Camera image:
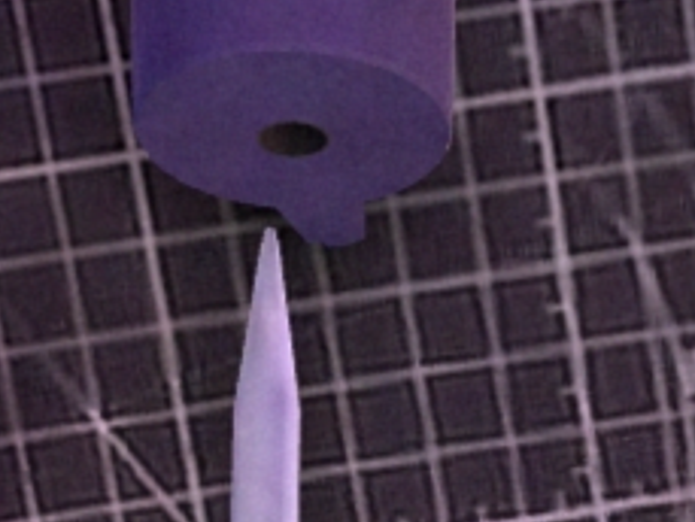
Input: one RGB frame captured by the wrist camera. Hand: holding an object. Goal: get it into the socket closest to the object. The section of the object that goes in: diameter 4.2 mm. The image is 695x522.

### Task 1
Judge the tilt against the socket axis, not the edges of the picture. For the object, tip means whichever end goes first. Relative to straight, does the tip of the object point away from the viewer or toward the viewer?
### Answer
away
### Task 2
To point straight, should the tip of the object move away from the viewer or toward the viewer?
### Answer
toward
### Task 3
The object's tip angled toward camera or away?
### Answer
away
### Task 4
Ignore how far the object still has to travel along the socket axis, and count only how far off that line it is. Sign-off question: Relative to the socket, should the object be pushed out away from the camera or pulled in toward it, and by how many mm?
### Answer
Out away from the camera, 4.1 mm
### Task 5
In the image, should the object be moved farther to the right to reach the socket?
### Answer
Yes
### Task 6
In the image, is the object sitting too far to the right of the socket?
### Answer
No
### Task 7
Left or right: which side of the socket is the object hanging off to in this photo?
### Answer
left
